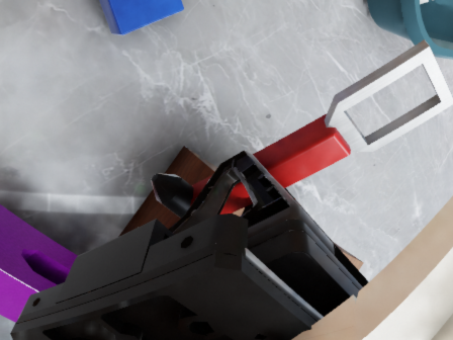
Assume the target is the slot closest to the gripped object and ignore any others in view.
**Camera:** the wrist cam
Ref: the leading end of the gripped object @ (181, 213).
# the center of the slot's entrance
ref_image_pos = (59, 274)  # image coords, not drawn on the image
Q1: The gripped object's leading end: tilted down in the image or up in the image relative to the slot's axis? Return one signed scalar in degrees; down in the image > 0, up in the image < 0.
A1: -8

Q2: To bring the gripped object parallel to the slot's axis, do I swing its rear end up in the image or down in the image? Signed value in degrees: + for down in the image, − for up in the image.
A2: -8

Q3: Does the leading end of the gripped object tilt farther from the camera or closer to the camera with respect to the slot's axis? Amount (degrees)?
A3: farther, 7°

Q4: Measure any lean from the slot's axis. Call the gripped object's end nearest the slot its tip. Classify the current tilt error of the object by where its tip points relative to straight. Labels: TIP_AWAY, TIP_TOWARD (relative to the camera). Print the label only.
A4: TIP_AWAY

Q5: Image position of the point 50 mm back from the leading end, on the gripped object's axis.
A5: (274, 168)

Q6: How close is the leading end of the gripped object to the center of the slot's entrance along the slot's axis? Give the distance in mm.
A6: 88.3 mm

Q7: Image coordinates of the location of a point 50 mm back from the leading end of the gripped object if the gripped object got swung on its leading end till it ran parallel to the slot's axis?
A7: (268, 151)

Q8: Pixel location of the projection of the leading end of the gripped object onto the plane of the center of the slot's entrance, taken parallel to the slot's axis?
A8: (65, 284)
